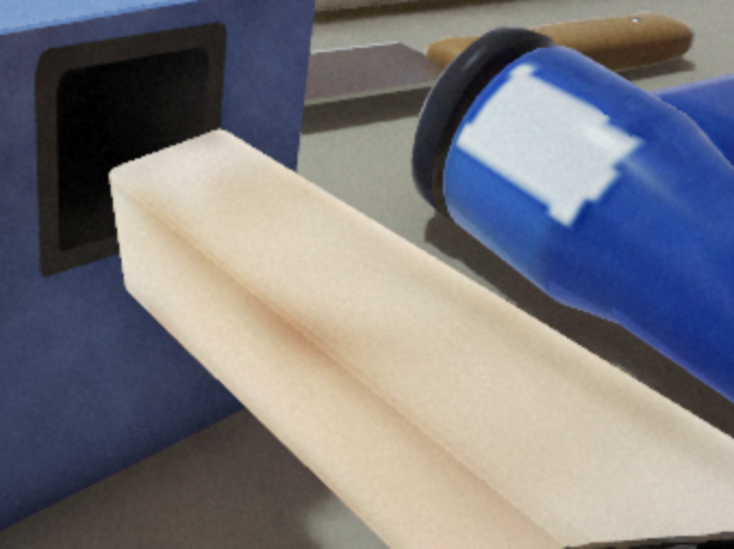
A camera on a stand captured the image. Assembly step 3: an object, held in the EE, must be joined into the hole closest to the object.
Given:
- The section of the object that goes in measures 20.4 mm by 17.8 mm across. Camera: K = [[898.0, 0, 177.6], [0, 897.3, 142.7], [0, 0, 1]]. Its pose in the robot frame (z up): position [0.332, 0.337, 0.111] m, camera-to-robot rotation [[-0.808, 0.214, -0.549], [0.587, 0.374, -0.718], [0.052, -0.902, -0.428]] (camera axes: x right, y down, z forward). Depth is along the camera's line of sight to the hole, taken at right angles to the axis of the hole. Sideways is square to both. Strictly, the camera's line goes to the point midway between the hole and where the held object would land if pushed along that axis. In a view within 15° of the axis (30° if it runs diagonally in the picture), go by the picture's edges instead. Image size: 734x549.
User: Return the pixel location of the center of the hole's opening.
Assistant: (135, 147)
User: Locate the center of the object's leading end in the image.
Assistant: (171, 206)
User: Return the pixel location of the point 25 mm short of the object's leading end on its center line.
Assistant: (291, 305)
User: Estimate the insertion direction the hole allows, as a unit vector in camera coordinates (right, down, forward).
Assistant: [-0.59, -0.37, 0.72]
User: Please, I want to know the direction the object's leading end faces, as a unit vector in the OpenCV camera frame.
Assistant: [-0.54, -0.39, 0.75]
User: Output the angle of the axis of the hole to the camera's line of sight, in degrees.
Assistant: 42.0
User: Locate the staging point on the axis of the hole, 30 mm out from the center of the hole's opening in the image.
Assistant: (286, 251)
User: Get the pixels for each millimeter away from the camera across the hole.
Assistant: 5.6
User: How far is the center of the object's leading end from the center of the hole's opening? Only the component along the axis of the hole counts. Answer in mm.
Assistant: 6 mm
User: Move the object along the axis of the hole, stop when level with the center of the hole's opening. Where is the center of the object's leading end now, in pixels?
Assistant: (144, 187)
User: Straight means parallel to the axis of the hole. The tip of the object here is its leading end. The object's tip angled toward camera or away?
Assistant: away
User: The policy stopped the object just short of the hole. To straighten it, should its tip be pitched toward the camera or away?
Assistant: Its tip should be pitched toward the camera.
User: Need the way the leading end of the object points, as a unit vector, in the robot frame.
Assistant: [-0.06, -1.00, 0.00]
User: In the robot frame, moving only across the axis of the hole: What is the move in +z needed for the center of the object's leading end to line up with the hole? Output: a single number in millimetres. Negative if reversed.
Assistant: 7
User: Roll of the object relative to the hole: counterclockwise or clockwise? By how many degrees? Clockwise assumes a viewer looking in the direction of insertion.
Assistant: 8.7 degrees counterclockwise
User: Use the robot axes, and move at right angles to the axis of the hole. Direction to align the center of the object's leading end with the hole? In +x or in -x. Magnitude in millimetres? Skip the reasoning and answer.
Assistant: 2 mm +x
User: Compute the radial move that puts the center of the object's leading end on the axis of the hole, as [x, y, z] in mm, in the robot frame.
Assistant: [1.9, 0.0, 6.5]
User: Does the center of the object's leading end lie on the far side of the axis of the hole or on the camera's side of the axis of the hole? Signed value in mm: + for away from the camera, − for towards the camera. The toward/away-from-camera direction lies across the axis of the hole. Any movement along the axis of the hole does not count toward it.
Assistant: 6
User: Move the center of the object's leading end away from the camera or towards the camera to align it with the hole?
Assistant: towards
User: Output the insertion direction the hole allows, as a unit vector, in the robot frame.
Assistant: [0.00, -1.00, 0.00]
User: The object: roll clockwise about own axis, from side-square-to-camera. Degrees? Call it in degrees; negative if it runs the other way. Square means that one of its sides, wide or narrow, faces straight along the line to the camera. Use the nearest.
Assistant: 35.3
